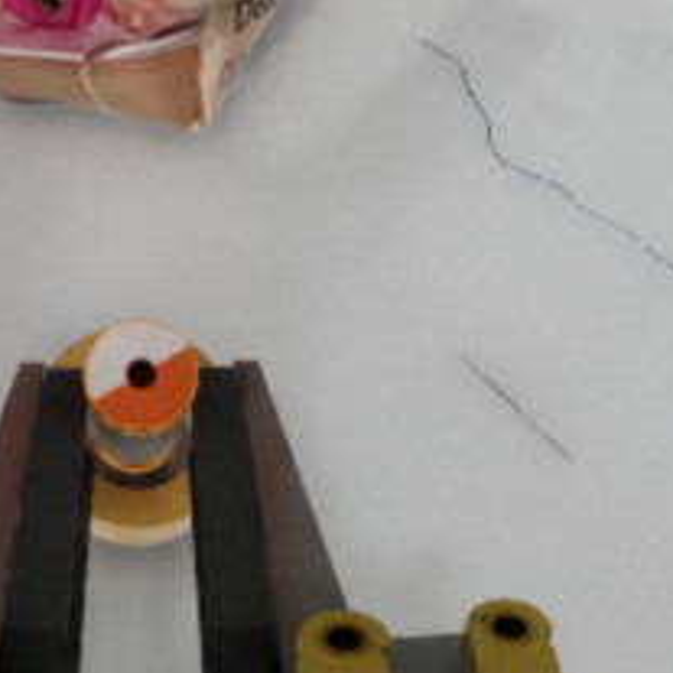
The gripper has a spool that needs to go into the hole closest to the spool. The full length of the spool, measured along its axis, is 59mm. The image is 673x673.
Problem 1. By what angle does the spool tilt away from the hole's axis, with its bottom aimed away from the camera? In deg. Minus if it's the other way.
7
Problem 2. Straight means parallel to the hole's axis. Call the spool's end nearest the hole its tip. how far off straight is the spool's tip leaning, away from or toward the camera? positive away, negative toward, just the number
+7°
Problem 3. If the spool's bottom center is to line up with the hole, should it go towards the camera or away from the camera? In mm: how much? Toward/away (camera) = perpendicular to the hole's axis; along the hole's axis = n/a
2.7 mm away
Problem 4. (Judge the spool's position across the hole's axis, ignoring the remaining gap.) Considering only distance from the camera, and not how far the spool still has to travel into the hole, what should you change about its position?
Move it farther from the camera
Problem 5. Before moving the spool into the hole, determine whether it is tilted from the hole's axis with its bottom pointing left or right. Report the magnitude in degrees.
0°
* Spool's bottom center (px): [135, 430]
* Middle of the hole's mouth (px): [135, 423]
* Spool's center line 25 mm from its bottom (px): [137, 410]
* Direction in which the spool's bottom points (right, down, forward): [-0.07, 0.28, 0.96]
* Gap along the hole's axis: 4.4 mm
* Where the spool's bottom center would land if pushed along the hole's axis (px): [134, 435]
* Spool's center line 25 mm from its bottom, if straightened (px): [139, 393]
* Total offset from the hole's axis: 2.7 mm
